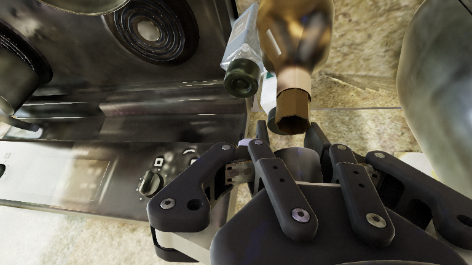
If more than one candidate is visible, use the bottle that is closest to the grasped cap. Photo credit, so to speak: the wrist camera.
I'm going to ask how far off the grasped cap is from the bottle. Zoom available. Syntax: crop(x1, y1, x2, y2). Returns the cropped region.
crop(230, 70, 370, 210)
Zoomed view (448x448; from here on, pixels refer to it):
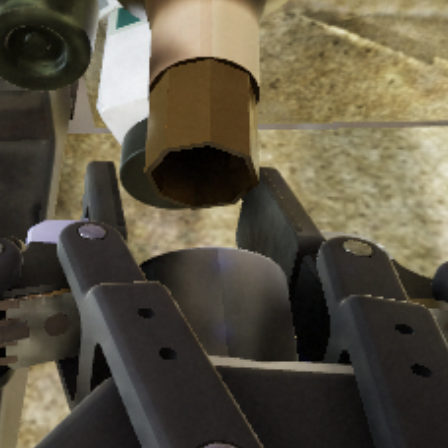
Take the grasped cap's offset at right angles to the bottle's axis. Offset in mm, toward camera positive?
4 mm
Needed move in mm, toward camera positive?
-4 mm
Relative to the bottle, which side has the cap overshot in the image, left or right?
Right
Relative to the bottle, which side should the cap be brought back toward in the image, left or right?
Left
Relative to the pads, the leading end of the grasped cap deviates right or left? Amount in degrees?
0°
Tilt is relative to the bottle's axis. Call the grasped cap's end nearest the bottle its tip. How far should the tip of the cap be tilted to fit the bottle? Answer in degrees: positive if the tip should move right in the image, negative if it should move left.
+5°
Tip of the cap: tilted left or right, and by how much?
Left by 5°
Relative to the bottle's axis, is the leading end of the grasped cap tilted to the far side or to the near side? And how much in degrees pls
Near side, 5°
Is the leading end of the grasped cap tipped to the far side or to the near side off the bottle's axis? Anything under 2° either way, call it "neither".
Near side
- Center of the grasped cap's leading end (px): (203, 279)
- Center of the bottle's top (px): (201, 177)
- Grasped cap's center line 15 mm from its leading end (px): (209, 351)
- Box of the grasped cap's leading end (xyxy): [125, 243, 285, 309]
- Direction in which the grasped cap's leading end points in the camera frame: [0.06, -0.85, 0.52]
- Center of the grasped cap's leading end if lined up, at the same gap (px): (199, 289)
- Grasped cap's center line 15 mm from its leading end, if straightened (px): (202, 349)
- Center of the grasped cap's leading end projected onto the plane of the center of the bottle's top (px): (204, 166)
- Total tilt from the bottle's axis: 7°
